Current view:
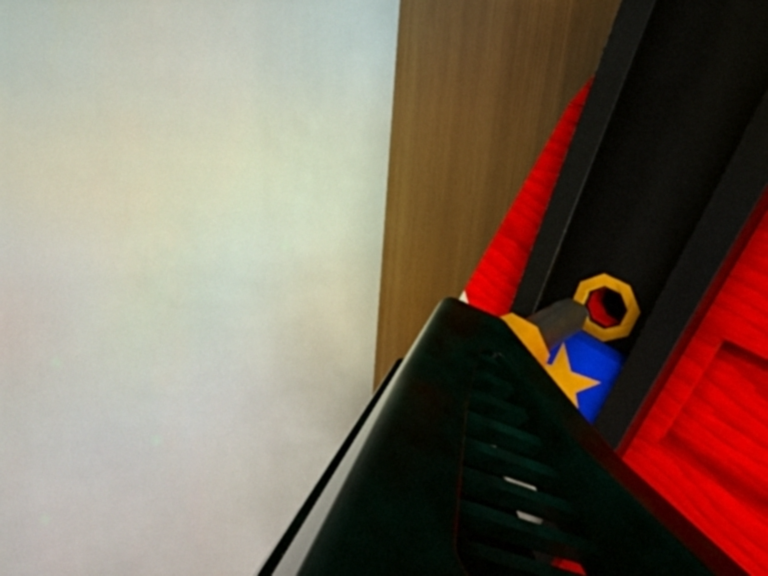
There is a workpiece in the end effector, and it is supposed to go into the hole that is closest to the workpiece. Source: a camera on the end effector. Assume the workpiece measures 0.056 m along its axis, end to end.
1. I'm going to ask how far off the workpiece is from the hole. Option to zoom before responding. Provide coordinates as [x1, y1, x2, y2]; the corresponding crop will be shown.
[500, 230, 680, 410]
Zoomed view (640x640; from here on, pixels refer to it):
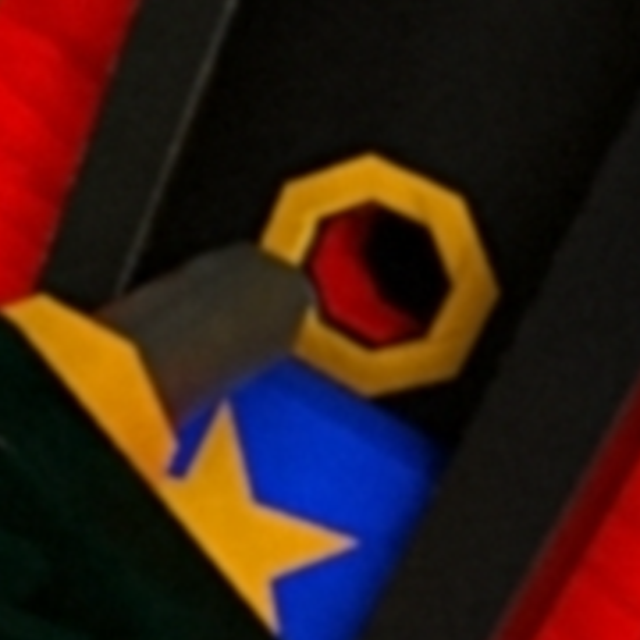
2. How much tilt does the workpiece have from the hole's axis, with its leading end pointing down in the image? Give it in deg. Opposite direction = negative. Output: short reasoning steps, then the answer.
Leading end at [263, 292]
20 mm back along its center line: [131, 372]
If it were straight, that would be at [110, 337]
The difference has a component of 39.6 px down in the image
At about 14.61 px/mm, that's 39.6 / 14.61 = 2.7 mm
Its back end leans asin(2.7 / 20) = 8° that way, so its leading end points up in the image
Answer: -8
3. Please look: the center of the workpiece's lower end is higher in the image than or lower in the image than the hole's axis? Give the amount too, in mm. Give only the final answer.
1.2 mm higher
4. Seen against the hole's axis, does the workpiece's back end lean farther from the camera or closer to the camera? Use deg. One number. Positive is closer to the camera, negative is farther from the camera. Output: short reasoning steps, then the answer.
Leading end at [263, 292]
20 mm back along its center line: [131, 372]
If it were straight, that would be at [110, 337]
The difference has a component of 6.9 px closer to the camera
At about 12.04 px/mm, that's 6.9 / 12.04 = 0.6 mm
Its back end leans asin(0.6 / 20) = 2° that way, so its leading end points farther from the camera
Answer: 2
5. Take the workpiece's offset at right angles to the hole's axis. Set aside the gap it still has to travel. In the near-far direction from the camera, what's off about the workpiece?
It's too far from the camera.
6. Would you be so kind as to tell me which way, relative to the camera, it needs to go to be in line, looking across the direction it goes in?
Toward the camera
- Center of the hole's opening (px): [368, 277]
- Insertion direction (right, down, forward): [0.79, -0.12, 0.60]
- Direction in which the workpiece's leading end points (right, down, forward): [0.73, -0.24, 0.64]
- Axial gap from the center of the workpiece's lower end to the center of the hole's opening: 9.5 mm
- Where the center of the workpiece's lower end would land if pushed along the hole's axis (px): [326, 274]
